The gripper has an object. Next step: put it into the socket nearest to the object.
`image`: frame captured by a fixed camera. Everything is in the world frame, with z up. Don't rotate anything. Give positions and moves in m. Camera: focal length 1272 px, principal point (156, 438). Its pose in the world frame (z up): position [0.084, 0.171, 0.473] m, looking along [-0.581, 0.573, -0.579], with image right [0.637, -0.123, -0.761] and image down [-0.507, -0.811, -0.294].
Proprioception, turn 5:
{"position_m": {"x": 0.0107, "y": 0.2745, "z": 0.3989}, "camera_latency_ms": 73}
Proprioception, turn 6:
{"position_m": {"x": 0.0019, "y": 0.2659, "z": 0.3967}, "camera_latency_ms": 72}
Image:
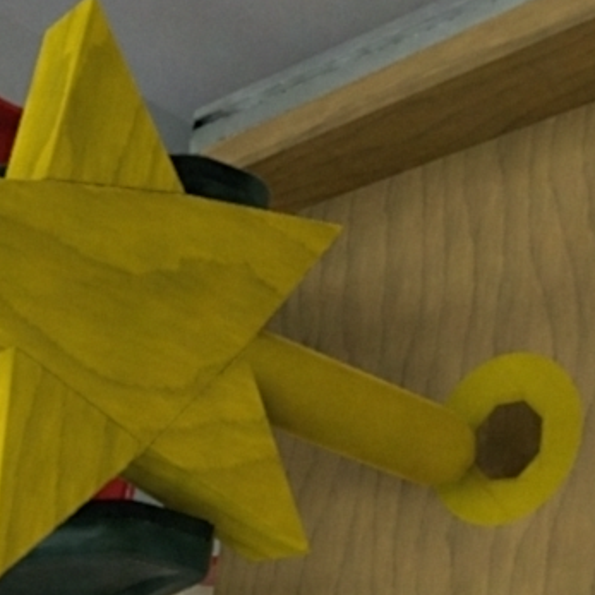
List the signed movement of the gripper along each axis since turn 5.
{"x": -0.0088, "y": -0.0086, "z": -0.0022}
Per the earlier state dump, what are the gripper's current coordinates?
{"x": 0.0019, "y": 0.2659, "z": 0.3967}
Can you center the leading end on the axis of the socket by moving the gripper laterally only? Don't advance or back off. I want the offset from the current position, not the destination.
{"x": 0.0063, "y": -0.0005, "z": 0.0000}
